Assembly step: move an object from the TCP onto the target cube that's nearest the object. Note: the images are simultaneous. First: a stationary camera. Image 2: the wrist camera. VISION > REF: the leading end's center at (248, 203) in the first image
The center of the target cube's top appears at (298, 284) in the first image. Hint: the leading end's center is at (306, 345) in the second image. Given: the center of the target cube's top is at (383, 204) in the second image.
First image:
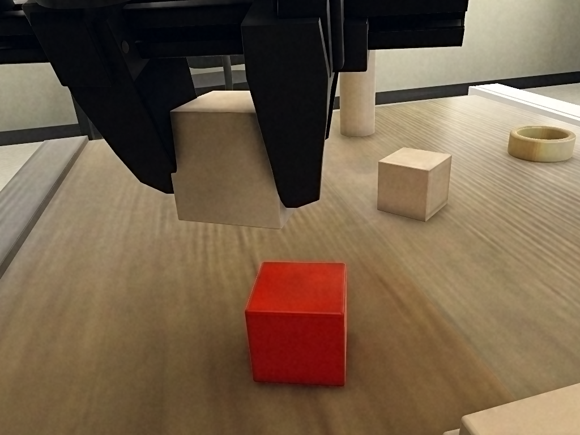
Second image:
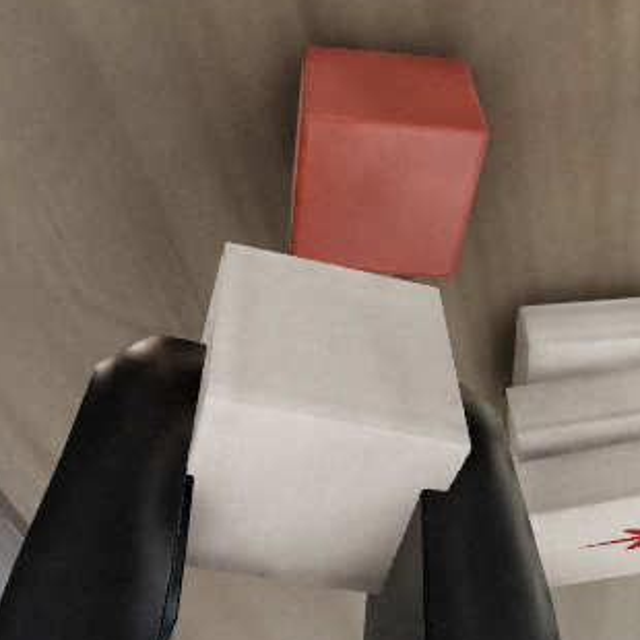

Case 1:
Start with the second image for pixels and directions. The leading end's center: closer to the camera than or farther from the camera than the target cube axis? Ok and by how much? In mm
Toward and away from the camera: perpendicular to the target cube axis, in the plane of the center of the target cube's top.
3 mm farther
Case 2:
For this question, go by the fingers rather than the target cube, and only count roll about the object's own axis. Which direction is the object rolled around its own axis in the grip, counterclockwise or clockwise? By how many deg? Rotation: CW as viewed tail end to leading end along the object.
6° clockwise
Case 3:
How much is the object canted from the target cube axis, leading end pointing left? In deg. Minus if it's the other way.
1
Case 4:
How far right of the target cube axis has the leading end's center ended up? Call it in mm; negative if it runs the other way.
-13
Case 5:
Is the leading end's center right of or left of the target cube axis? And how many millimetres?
13 mm left
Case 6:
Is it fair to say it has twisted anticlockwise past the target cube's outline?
No
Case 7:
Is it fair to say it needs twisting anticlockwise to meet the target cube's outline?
Yes
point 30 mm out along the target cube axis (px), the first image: (293, 196)
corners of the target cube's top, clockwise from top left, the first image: (261, 260), (346, 261), (344, 314), (243, 311)
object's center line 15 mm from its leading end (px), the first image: (244, 151)
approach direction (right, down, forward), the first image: [0.06, 0.90, 0.43]
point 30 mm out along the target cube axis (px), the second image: (397, 322)
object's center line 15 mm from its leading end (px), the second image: (306, 423)
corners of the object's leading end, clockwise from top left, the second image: (225, 239), (439, 286), (373, 432), (187, 398)
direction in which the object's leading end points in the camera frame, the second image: [-0.01, -0.64, 0.77]
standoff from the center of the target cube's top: 30 mm
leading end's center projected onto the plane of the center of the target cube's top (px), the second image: (308, 225)
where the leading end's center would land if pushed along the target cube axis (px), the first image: (258, 293)
